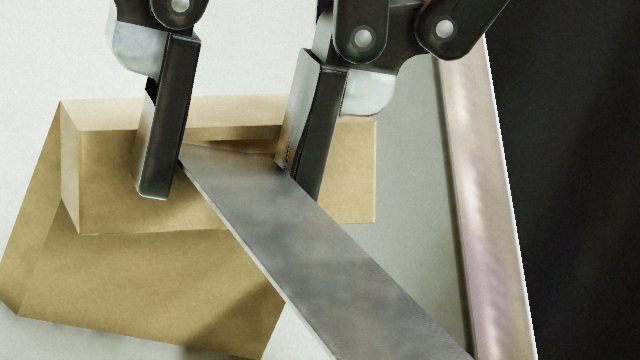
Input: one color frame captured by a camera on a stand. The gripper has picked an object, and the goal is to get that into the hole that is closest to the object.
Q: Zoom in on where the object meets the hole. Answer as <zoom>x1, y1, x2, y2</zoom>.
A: <zoom>80, 40, 380, 340</zoom>
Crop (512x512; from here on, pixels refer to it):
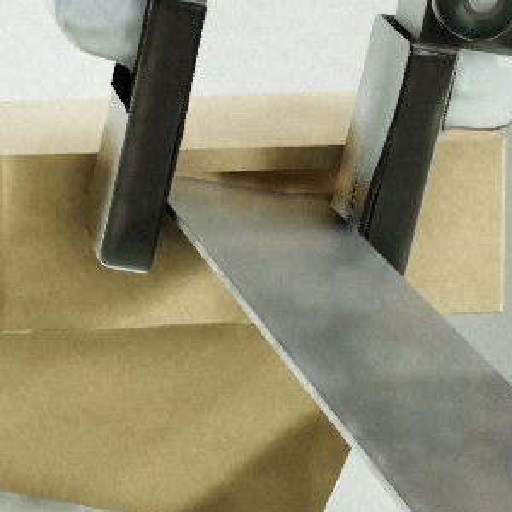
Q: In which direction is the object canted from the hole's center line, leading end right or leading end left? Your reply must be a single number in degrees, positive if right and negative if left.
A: 0
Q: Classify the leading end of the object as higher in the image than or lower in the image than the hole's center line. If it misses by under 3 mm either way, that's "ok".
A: ok
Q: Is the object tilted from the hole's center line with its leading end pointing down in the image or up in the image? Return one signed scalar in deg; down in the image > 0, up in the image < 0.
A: +1
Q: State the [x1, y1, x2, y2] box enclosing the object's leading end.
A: [140, 169, 324, 206]
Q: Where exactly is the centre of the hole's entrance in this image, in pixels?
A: (274, 181)
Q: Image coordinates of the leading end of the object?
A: (232, 188)
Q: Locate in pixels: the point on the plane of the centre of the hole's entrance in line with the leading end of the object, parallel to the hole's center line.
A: (231, 186)
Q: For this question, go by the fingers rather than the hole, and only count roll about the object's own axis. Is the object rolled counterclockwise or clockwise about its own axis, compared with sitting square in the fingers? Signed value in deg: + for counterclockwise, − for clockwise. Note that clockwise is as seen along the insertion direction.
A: +1
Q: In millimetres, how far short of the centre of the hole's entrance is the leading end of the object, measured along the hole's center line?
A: 1 mm
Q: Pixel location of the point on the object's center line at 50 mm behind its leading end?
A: (297, 260)
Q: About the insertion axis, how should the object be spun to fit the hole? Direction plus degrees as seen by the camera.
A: CCW 11°
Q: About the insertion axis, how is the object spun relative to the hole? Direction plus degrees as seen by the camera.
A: CW 11°
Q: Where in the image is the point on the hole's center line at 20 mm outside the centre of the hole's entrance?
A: (300, 210)
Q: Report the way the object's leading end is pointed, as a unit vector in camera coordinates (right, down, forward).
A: [-0.21, -0.19, 0.96]
